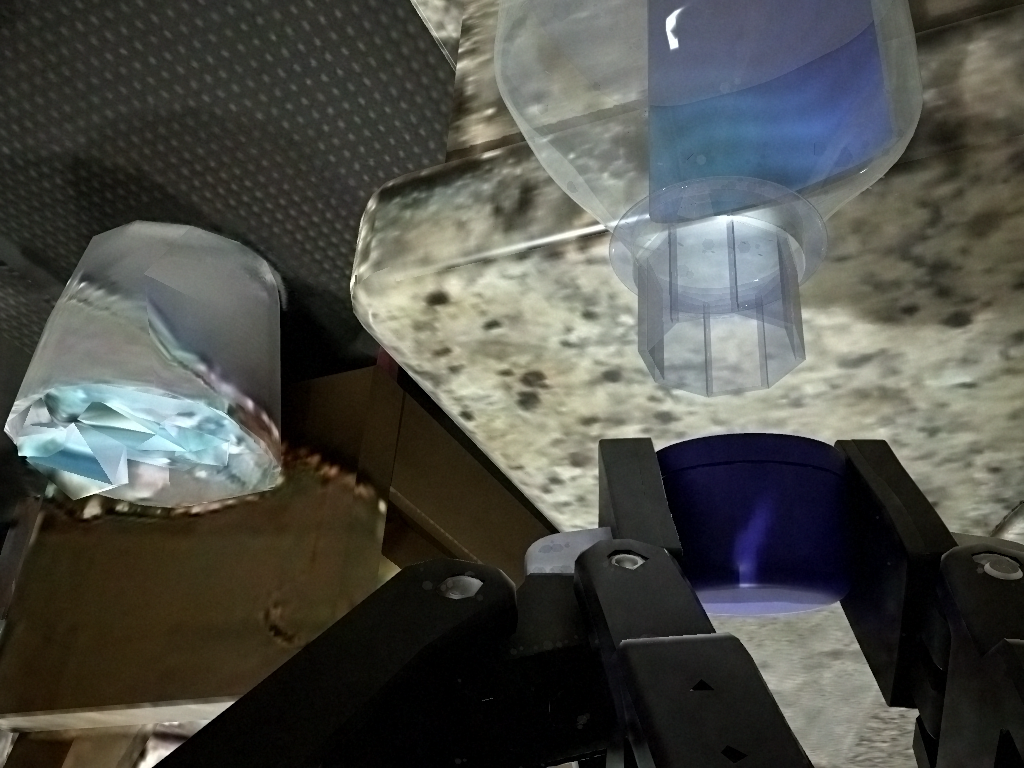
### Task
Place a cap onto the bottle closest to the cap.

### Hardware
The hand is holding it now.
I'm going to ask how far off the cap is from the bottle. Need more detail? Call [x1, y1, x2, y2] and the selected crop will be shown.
[520, 240, 960, 680]
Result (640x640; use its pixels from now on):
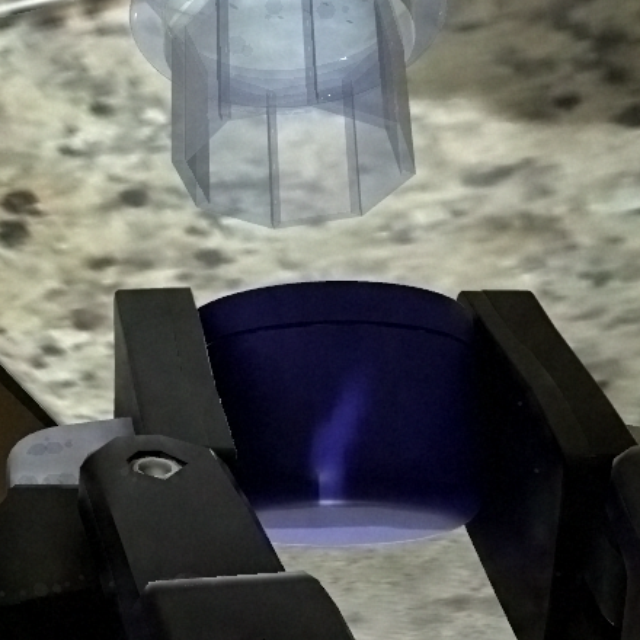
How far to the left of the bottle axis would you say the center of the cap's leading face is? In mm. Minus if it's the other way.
-2.3
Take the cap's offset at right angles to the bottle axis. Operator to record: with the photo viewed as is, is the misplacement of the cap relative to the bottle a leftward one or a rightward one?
Rightward
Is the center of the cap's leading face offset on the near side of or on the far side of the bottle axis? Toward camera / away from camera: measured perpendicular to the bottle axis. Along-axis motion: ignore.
Far side
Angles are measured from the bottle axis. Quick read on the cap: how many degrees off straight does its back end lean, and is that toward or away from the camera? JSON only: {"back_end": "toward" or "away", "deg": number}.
{"back_end": "away", "deg": 10}
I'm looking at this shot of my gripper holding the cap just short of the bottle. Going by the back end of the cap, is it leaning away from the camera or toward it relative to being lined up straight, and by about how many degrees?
Away from the camera, 10°
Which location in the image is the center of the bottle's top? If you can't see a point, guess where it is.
(293, 167)
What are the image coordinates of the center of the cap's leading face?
(324, 325)
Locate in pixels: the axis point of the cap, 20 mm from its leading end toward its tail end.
(334, 520)
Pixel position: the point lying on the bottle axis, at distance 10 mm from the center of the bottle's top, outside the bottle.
(297, 255)
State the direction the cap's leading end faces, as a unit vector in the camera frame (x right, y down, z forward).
[0.03, -0.93, 0.36]
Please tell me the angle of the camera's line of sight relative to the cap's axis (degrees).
73°
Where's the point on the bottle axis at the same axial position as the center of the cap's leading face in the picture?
(297, 257)
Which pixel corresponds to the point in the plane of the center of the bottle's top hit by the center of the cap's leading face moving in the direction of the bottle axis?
(319, 239)
